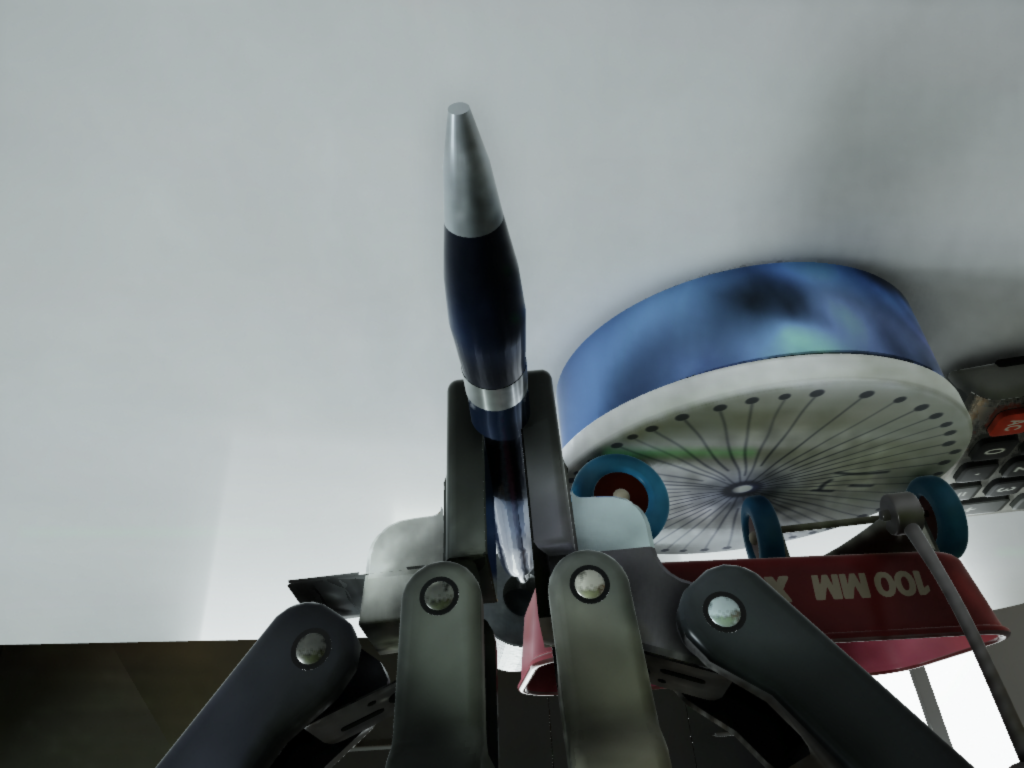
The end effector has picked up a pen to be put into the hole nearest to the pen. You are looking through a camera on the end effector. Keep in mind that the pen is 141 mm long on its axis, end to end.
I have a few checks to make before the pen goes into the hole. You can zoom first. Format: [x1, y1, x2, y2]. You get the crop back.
[450, 500, 580, 630]
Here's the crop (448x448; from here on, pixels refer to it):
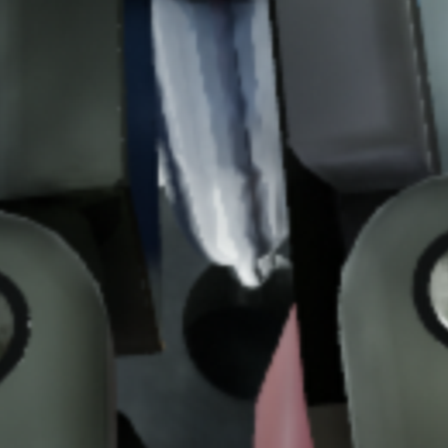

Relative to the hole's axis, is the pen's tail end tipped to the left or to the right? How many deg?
9° left

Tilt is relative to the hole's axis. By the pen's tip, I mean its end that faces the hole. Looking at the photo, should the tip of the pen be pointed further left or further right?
It should be pointed further left.

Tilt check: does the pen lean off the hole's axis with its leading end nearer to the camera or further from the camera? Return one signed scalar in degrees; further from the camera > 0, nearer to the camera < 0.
-1

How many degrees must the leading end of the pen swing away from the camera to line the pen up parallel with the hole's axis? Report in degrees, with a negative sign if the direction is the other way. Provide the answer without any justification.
1

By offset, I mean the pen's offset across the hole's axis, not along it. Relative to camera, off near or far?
Far

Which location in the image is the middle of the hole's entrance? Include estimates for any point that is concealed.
(253, 324)

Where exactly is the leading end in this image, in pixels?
(251, 265)

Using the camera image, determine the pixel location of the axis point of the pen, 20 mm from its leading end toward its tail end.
(238, 166)

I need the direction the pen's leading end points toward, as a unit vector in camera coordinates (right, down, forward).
[0.06, 0.59, 0.80]

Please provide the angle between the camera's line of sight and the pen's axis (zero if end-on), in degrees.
21

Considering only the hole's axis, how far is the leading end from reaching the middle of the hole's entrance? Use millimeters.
6.3 mm

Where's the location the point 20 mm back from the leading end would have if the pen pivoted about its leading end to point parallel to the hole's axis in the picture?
(278, 183)

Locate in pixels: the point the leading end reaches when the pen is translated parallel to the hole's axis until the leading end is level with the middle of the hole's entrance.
(244, 288)
